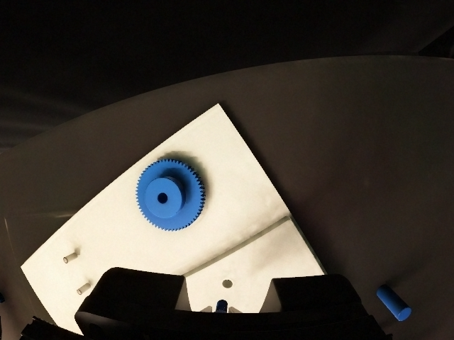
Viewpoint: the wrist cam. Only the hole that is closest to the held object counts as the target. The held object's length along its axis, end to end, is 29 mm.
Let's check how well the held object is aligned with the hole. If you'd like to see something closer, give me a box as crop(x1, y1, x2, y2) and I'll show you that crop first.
crop(180, 240, 280, 340)
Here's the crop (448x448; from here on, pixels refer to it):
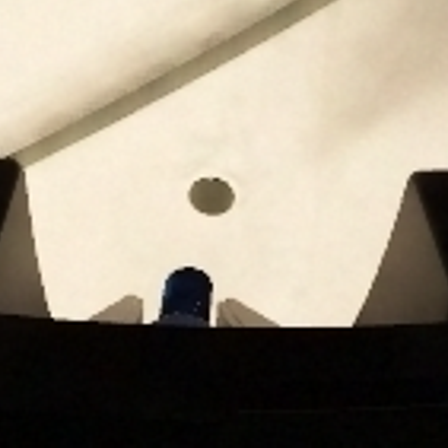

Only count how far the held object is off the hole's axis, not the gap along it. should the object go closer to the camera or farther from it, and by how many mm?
closer to the camera, 1.7 mm

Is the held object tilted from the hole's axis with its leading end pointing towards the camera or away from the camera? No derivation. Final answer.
away

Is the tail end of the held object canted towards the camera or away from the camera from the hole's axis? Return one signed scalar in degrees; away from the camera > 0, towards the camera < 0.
-8

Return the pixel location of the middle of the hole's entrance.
(211, 196)

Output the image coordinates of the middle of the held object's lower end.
(188, 285)

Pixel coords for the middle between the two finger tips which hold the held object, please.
(175, 317)

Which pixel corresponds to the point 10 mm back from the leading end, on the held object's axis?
(185, 313)

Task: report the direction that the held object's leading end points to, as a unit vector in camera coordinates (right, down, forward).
[0.04, 0.08, 1.00]

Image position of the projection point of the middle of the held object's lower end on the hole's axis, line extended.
(191, 278)

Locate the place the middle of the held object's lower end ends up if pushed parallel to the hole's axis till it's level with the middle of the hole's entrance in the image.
(208, 203)

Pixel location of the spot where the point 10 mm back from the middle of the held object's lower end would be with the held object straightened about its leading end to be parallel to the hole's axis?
(180, 319)
